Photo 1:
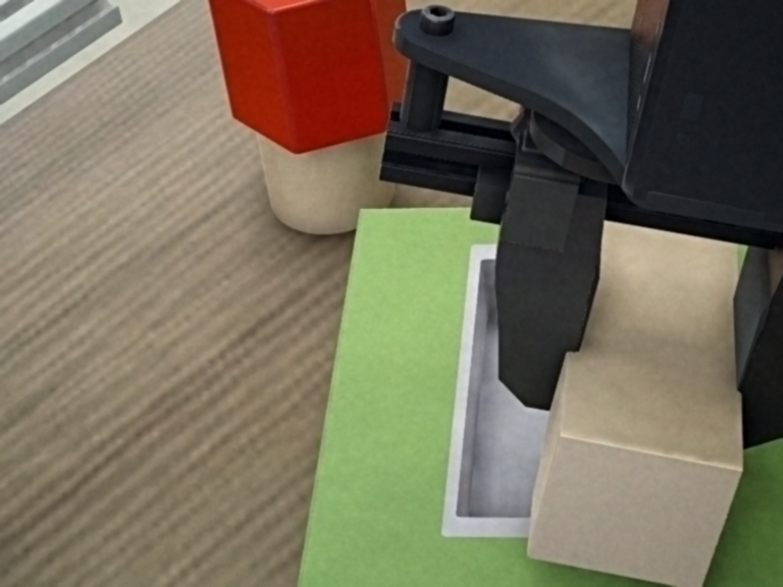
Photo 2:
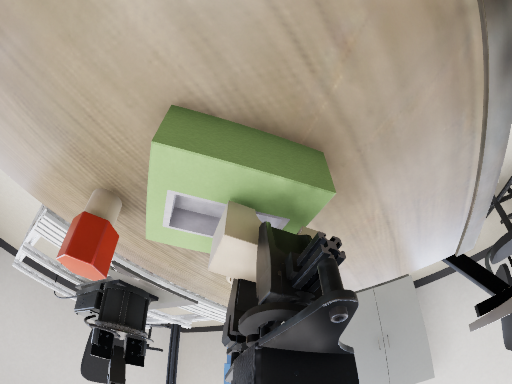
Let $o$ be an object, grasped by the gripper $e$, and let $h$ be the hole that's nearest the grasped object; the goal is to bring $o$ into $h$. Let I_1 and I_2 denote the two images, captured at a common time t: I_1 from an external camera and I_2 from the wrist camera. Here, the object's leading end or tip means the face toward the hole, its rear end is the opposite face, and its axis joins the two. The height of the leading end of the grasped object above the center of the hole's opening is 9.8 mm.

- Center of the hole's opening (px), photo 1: (559, 379)
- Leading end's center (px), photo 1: (619, 450)
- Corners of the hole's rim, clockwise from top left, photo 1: (480, 259), (652, 257), (650, 518), (455, 517)
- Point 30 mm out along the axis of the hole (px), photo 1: (551, 266)
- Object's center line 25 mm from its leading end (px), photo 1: (651, 343)
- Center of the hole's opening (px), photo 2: (223, 223)
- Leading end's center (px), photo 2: (268, 234)
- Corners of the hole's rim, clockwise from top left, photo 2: (174, 194), (282, 219), (261, 245), (168, 226)
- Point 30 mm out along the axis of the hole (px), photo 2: (219, 265)
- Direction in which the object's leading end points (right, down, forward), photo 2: [0.01, -0.53, 0.85]
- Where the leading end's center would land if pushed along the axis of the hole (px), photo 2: (268, 221)
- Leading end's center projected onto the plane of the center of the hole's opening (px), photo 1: (621, 485)
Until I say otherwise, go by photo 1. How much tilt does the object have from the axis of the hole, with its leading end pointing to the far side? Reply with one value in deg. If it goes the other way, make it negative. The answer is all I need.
-5.9
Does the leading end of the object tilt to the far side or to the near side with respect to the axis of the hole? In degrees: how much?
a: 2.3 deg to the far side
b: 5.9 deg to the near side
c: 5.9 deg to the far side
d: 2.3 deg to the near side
b
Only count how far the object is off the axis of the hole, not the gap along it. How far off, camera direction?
27.4 mm too close to the camera.
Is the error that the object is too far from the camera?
No
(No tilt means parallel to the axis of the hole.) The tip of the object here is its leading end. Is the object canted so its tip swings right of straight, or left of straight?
Left
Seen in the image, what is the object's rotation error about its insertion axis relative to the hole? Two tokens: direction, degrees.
clockwise 1.6
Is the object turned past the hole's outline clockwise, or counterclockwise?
clockwise
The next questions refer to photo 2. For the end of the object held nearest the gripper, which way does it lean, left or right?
left
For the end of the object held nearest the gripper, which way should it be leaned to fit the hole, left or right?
right
